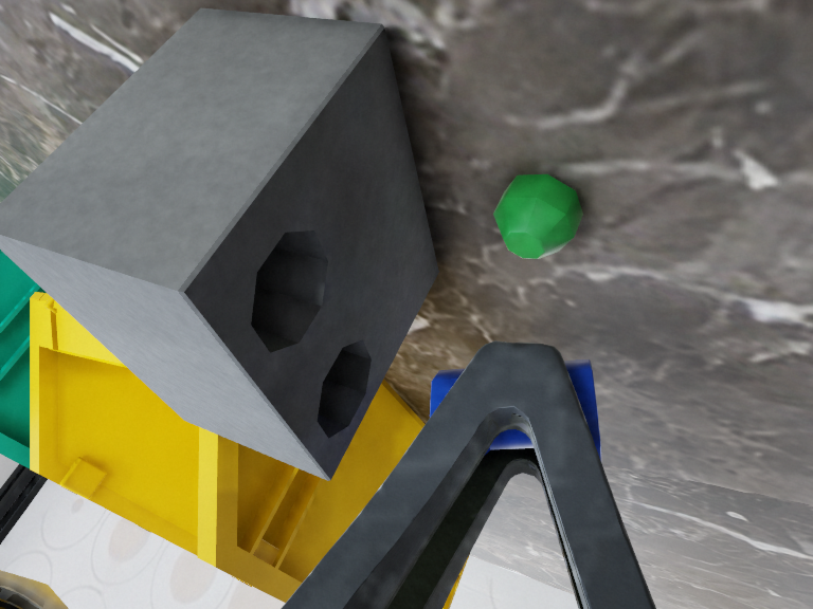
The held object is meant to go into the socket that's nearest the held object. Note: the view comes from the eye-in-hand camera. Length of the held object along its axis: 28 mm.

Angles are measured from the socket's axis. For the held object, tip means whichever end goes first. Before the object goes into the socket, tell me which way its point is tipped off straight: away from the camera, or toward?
Toward

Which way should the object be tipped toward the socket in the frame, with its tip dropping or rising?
rising

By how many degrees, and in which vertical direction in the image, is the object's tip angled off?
22° down

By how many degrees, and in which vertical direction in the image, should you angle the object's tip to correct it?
22° up

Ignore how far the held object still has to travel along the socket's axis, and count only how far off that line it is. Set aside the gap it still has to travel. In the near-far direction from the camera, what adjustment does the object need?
Move it nearer the camera.

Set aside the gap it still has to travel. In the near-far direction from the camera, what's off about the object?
It's too far from the camera.
